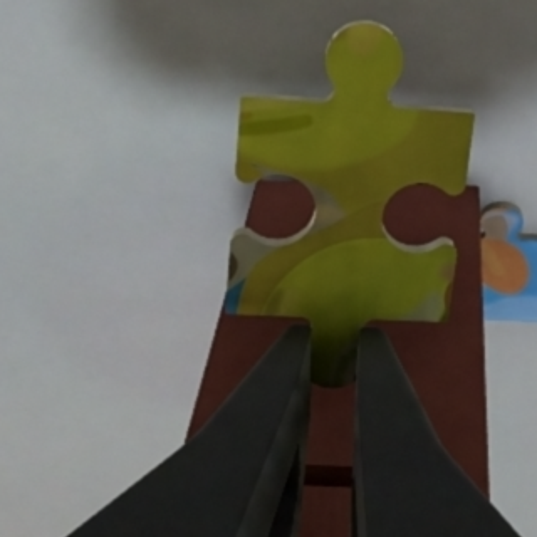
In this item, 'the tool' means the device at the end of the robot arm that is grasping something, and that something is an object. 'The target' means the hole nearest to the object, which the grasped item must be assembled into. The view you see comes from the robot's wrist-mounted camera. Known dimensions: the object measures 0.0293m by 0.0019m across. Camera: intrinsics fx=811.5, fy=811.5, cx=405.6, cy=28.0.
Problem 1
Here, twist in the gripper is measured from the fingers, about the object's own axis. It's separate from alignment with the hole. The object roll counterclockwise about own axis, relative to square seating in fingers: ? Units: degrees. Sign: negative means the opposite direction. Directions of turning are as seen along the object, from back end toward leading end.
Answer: +5.4
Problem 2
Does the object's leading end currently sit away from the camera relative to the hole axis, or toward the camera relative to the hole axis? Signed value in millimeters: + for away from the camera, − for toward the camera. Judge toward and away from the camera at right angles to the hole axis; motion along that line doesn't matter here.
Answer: -1.8
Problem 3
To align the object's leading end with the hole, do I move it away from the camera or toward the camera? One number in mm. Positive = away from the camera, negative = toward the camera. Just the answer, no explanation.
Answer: +1.8
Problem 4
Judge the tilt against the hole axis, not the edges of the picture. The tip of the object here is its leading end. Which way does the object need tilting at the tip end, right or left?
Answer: Right
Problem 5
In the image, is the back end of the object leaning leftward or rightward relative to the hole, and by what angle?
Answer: Rightward, 11.2°
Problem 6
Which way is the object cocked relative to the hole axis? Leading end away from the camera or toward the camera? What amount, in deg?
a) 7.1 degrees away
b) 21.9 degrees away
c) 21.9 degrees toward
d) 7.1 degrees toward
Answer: c
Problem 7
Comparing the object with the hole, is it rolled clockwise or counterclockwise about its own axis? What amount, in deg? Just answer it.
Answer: 8.3 degrees counterclockwise
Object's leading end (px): [331, 383]
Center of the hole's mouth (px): [340, 476]
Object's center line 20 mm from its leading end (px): [345, 246]
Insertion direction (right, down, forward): [0.02, 0.82, 0.57]
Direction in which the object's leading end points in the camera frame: [-0.11, 0.98, 0.19]
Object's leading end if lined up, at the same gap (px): [328, 372]
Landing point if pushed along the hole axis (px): [343, 487]
